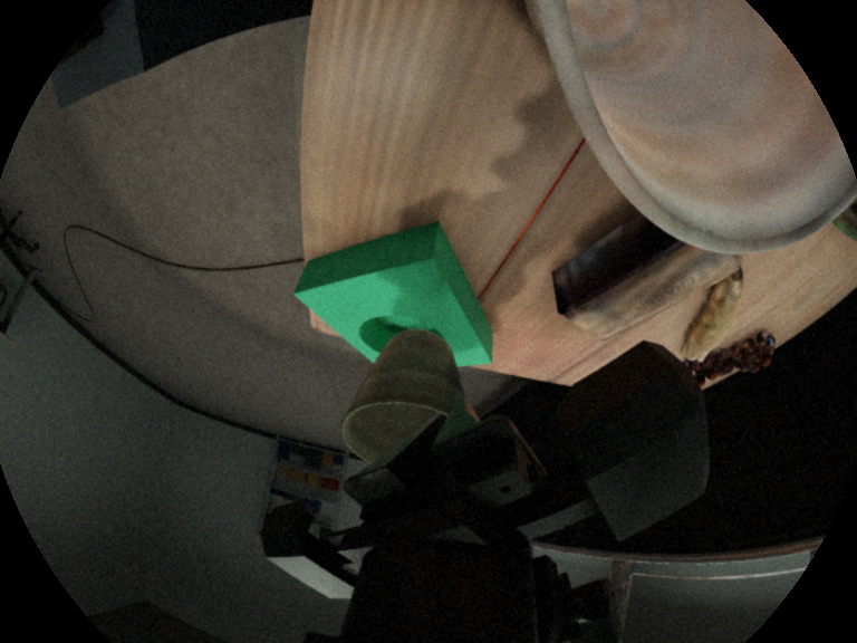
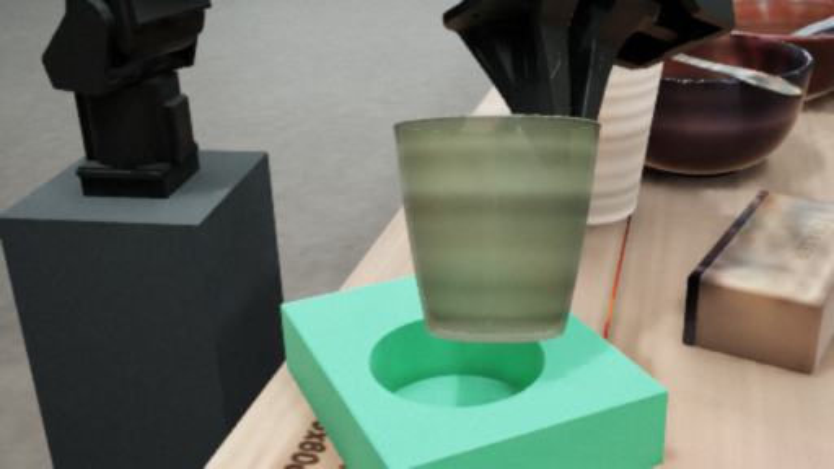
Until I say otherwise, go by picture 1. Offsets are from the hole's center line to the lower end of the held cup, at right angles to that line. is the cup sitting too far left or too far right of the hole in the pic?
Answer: too far right
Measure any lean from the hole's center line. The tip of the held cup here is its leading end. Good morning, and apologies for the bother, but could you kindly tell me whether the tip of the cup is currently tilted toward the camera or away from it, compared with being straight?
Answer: Away
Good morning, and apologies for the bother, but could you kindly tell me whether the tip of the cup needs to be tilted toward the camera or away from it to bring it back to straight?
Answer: Toward
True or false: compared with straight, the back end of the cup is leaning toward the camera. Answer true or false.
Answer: true
